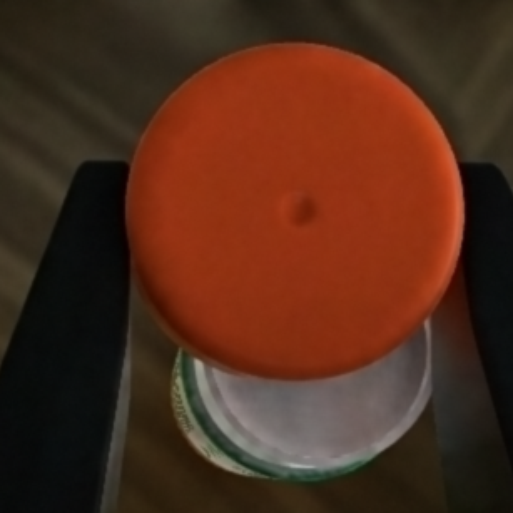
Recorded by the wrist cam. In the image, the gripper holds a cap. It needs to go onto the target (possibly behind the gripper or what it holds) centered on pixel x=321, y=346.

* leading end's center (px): (273, 232)
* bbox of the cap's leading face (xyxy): [126, 88, 418, 379]
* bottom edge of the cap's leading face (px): (273, 380)
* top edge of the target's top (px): (320, 226)
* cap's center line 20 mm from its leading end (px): (294, 212)
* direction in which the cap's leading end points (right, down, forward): [-0.07, 0.09, 0.99]
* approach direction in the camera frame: [-0.07, 0.15, 0.99]

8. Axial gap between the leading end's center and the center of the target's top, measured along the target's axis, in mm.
Can't tell exactly when looking along the axis: roughly 5 to 22 mm. A look from the side would help.
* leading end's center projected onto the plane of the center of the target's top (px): (262, 252)
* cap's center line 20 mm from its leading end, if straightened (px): (294, 196)

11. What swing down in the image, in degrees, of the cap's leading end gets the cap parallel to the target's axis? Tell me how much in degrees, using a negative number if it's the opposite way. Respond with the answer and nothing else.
3

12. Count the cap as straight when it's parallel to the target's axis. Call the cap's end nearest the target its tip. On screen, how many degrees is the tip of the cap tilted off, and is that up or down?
3°, up

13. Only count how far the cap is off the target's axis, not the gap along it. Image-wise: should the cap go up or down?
Down

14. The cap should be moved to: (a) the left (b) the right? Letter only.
b

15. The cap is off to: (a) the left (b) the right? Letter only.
a

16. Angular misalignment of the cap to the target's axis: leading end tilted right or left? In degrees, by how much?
0°
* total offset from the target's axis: 10.5 mm
